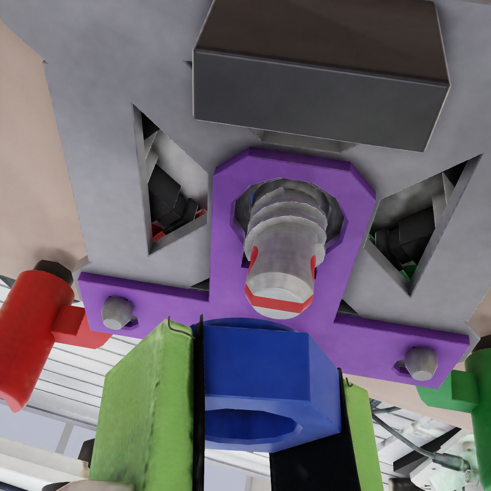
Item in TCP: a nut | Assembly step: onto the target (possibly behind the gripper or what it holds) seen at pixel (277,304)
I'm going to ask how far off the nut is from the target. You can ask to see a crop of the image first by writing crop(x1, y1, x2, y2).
crop(100, 170, 400, 470)
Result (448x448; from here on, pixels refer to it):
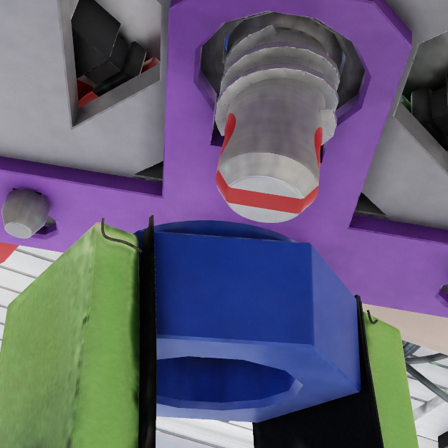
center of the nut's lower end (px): (212, 263)
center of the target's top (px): (264, 200)
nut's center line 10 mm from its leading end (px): (209, 337)
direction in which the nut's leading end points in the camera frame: [0.04, -0.83, 0.56]
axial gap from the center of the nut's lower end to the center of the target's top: 17 mm
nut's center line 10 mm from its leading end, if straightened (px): (200, 332)
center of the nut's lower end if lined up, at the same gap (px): (251, 298)
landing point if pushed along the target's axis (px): (229, 163)
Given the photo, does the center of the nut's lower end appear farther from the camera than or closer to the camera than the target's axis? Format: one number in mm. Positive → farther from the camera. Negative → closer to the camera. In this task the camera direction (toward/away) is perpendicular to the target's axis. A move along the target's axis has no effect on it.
-8
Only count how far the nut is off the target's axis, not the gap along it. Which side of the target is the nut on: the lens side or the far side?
the lens side
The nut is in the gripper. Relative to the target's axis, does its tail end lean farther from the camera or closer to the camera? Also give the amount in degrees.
8° farther
